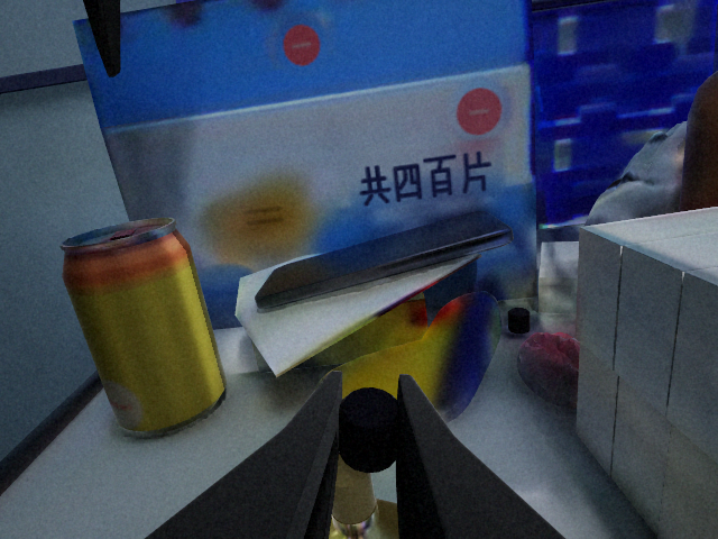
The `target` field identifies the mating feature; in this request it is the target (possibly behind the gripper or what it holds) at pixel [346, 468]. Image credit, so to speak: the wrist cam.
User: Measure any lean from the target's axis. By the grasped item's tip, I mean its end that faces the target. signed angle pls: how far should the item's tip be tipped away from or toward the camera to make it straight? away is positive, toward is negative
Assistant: -9°
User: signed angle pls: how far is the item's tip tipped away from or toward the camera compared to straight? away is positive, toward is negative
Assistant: +9°
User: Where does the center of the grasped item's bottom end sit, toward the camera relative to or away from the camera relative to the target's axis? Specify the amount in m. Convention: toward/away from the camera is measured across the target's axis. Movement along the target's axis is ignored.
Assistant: away, 0.0023 m
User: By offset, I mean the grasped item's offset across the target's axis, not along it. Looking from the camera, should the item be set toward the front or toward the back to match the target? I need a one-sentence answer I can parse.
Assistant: It should be set toward the front.
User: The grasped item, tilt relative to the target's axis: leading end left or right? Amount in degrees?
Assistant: left, 8 degrees
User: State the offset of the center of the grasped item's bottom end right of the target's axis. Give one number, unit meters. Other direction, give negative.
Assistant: 0.0062
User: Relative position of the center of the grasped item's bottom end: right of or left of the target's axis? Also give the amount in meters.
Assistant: right, 0.0062 m
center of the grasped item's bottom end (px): (368, 448)
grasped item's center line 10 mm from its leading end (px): (370, 418)
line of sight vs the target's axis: 48 degrees
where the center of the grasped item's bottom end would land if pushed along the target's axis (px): (370, 456)
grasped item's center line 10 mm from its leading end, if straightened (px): (363, 415)
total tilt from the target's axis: 12 degrees
